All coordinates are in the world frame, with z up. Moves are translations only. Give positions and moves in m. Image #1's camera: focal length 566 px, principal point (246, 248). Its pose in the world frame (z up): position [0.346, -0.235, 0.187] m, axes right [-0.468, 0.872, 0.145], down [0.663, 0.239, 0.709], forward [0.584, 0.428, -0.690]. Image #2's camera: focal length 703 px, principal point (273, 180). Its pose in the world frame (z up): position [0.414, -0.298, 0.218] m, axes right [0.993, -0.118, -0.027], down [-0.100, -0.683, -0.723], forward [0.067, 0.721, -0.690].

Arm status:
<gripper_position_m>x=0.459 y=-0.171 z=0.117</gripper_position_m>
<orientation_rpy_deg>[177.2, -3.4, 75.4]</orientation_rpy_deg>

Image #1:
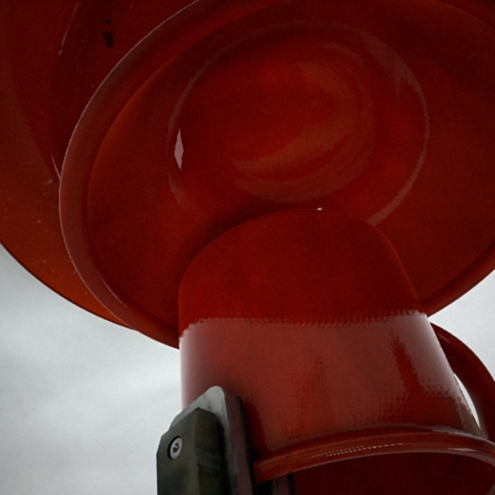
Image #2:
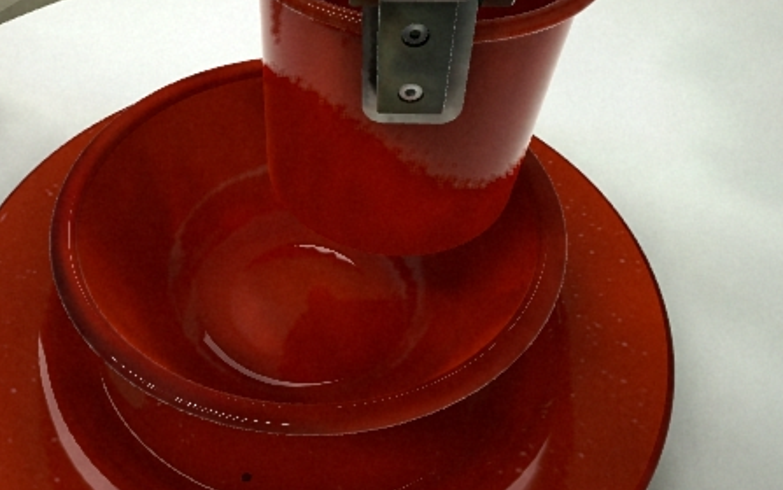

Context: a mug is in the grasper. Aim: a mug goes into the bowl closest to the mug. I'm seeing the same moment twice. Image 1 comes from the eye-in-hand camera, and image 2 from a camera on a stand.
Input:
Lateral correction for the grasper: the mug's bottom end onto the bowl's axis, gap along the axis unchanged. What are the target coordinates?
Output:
x=0.430 y=-0.175 z=0.117
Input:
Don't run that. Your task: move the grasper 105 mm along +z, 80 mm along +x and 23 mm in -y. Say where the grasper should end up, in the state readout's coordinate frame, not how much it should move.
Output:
x=0.539 y=-0.194 z=0.222
